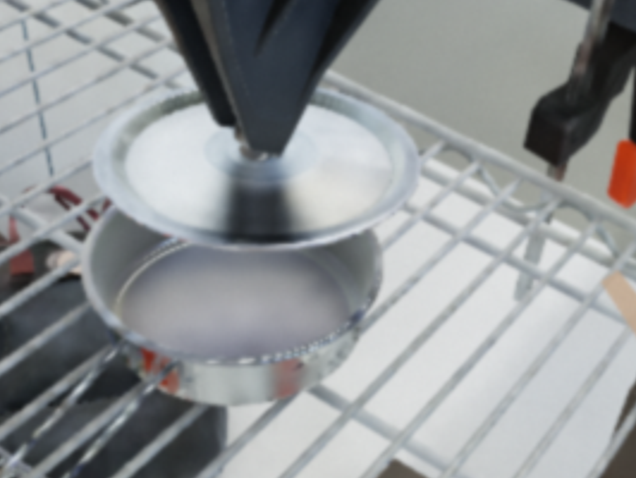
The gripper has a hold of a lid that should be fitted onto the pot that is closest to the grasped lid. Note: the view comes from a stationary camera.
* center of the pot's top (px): (237, 253)
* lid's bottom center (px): (262, 163)
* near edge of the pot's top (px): (237, 363)
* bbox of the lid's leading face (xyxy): [119, 98, 397, 243]
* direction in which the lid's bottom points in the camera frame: [-0.13, 0.76, 0.64]
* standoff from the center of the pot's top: 35.7 mm
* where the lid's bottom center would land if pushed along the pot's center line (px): (262, 248)
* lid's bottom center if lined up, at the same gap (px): (235, 168)
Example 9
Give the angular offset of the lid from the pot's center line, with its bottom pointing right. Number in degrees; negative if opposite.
+1
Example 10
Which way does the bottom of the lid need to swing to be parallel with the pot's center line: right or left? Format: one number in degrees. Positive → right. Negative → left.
-1
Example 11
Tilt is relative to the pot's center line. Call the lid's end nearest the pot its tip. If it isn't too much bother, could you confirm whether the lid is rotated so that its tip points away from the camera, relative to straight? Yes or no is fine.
No
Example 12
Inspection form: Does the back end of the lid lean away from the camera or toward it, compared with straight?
The back end leans 6° away from the camera.
